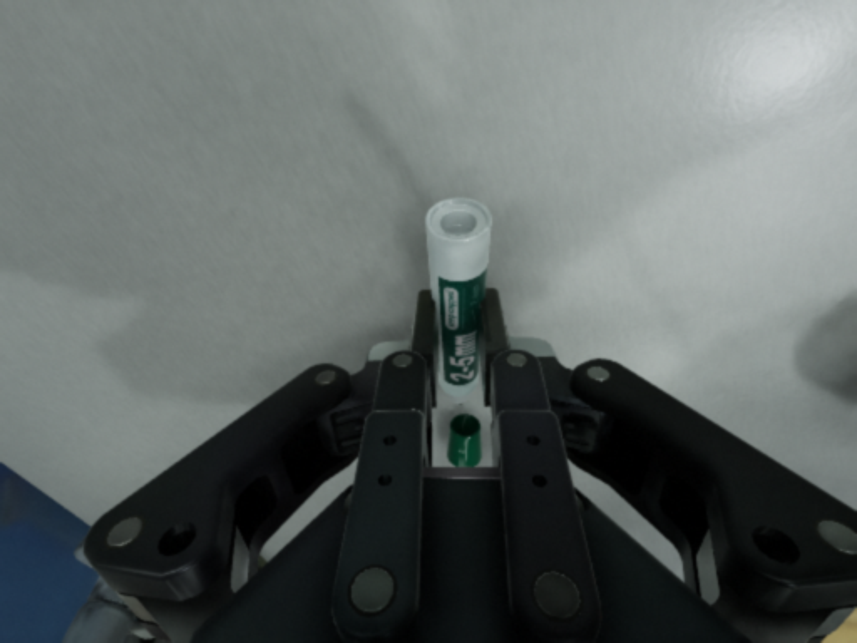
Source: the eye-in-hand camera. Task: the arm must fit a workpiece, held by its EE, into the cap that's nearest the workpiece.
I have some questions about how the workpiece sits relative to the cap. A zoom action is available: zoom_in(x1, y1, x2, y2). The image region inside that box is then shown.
zoom_in(380, 320, 550, 490)
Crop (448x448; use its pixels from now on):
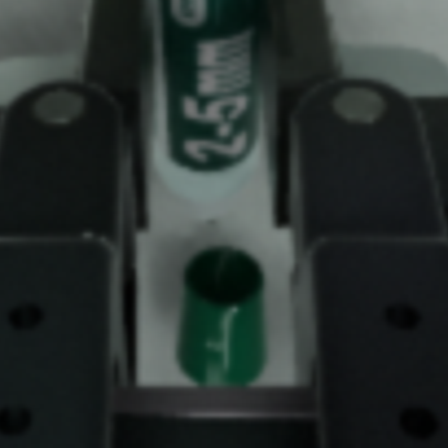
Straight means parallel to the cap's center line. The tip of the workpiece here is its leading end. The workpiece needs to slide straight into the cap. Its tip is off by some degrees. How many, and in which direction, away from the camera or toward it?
18.4 degrees, away from the camera.
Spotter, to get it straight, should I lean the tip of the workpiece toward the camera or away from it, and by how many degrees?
Toward the camera, 18.4°
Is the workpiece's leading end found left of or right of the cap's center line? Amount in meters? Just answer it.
Left, 0.0027 m
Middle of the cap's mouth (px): (223,276)
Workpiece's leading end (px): (210,213)
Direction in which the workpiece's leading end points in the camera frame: [0.06, 0.59, 0.81]
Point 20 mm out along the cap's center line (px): (226,201)
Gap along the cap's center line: 0.0171 m
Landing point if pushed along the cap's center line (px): (209,276)
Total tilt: 18.4°
